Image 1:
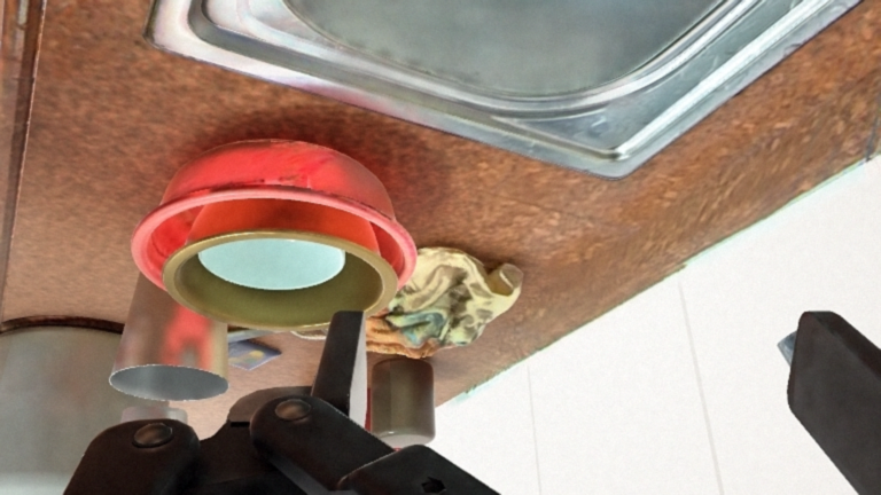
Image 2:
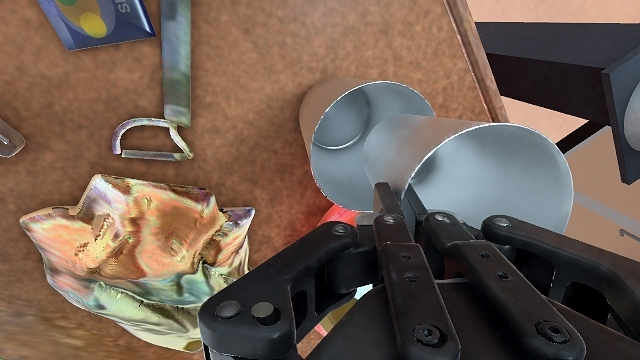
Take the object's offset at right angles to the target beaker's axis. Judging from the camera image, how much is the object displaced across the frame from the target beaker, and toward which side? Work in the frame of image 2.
7.4 mm toward the right
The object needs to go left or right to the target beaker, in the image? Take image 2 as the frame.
Left
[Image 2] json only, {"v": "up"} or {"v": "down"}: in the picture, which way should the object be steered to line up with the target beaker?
{"v": "down"}
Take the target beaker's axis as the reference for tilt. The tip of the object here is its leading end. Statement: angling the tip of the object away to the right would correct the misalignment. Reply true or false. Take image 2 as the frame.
false
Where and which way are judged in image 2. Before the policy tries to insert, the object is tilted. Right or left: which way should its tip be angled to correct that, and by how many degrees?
Left, 7 degrees
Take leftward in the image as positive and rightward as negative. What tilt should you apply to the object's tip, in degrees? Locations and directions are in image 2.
7°
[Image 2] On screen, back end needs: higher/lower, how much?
Lower, 6°
